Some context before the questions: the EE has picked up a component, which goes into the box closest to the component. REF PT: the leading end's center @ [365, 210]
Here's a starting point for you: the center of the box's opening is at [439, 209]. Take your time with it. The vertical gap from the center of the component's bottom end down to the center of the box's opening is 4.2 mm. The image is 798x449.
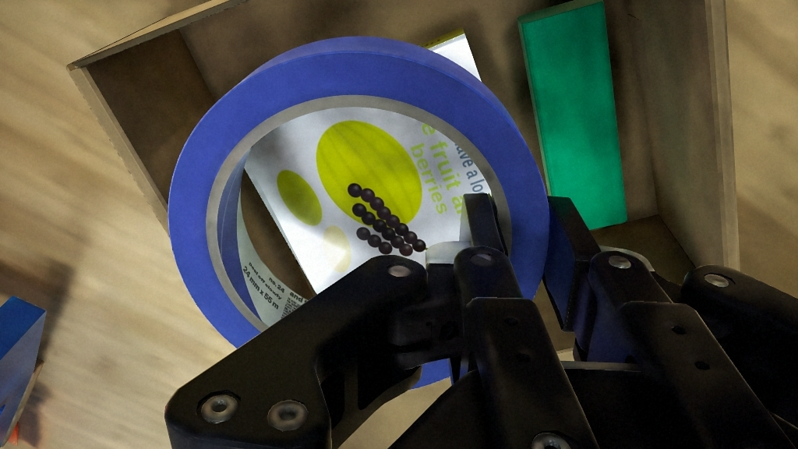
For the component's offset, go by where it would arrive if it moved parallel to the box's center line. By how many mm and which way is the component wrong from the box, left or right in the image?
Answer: 22.8 mm left

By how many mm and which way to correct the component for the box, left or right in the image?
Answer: 22.8 mm right

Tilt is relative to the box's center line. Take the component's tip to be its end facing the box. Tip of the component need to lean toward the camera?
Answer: Yes

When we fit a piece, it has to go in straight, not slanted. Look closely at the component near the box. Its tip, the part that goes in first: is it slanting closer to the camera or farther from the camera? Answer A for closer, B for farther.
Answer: B

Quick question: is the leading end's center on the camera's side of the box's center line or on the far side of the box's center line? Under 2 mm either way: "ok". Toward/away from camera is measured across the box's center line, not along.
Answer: ok
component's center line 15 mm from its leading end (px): [361, 231]
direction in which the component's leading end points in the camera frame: [0.02, -0.43, 0.90]
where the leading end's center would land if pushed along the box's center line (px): [366, 203]
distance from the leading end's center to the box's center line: 22.8 mm
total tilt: 4 degrees
